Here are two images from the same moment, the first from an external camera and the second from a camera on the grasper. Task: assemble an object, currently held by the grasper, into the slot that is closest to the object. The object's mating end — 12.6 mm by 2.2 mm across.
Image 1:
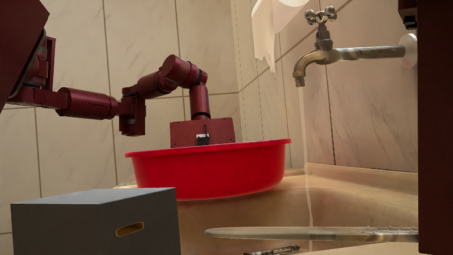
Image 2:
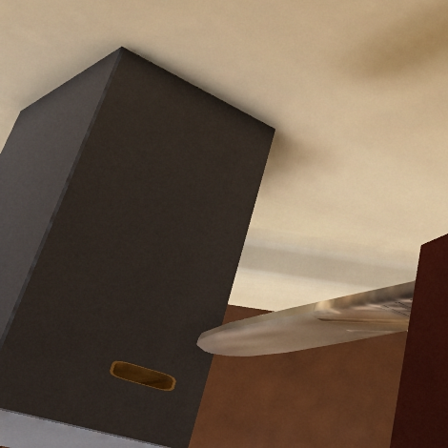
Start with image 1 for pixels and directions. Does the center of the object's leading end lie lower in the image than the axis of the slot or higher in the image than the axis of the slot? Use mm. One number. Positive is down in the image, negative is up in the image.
-0.3

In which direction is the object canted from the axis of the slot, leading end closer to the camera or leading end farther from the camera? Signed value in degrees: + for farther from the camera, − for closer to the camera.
-3

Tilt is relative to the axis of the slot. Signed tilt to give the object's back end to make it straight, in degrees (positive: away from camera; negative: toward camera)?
-3°

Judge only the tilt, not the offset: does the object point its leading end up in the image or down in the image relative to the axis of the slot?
Down

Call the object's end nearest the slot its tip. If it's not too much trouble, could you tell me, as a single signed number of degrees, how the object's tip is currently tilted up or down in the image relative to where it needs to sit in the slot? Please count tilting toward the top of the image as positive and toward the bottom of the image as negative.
-2°

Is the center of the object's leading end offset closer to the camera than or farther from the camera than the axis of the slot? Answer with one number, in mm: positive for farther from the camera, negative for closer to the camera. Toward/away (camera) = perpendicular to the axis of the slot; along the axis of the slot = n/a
5.5

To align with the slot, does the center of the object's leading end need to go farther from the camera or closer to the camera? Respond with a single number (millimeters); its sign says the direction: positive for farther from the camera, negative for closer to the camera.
-5.5
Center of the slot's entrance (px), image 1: [130, 228]
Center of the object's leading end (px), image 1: [206, 231]
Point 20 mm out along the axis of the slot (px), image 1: [170, 230]
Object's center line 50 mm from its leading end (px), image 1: [348, 233]
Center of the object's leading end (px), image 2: [208, 348]
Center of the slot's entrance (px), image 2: [143, 376]
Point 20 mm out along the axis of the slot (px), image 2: [196, 367]
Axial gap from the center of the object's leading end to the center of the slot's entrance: 31.9 mm
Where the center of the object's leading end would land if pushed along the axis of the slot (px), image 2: [121, 364]
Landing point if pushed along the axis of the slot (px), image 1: [140, 228]

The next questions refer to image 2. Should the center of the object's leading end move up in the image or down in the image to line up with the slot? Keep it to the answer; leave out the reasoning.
Down
